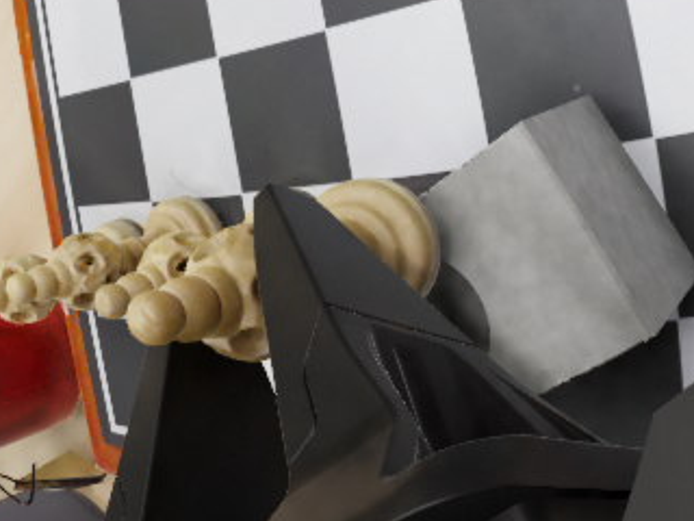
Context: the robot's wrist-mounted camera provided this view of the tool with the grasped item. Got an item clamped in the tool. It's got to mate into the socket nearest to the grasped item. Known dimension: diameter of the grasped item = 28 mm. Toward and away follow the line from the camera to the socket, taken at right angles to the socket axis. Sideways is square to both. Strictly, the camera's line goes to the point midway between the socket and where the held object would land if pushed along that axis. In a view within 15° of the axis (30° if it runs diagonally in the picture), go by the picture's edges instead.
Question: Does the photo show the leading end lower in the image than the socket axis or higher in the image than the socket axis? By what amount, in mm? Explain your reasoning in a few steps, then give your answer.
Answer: Leading end at x=378, y=246, socket at x=420, y=326
Gap along the axis ≈ 3.7 mm
Pushed straight in, it lands at x=389, y=241
Its miss has a component of 89.8 px toward the top of the picture
Scale that way ≈ 4.95 px/mm
Offset = 89.8 / 4.95 = 18.1 mm
Answer: higher, 18.1 mm

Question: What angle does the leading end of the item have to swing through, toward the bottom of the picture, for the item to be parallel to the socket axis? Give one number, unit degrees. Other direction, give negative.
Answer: -1

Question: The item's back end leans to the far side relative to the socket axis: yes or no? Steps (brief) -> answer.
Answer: If it were straight, the item would be seen about 37° from end-on
It's seen about 30° from end-on
Its back end leans 37 - 30 = 7° to the near side, so its leading end points to the far side
Answer: no
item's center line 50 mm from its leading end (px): x=220, y=304
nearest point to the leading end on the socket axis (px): x=410, y=333
